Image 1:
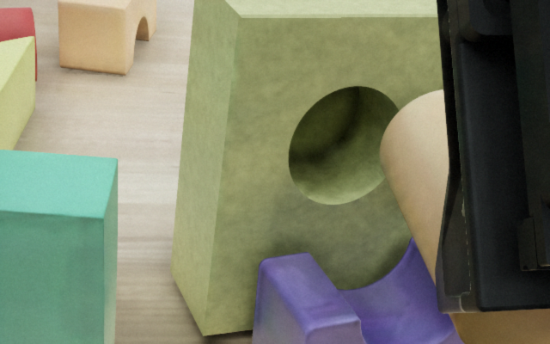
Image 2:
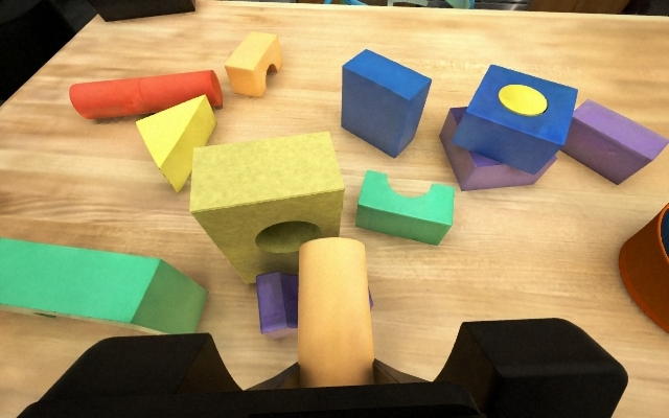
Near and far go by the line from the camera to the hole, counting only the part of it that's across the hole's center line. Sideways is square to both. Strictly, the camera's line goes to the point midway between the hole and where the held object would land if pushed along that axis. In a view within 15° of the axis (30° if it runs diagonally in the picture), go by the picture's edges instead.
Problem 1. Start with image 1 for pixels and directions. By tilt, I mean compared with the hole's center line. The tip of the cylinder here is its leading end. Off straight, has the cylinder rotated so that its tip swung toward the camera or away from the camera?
Away from the camera
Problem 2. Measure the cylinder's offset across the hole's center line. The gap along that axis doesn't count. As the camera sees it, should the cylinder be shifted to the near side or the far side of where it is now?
the near side
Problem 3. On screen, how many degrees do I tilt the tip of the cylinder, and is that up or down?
12°, down
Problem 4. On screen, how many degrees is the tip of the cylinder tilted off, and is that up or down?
12°, up
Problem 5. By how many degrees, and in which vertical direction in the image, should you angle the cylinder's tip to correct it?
12° down
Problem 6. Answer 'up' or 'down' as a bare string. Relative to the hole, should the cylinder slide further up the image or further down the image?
down
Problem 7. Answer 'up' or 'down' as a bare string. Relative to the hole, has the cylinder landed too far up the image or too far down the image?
up
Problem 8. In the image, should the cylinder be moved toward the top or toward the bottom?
Bottom
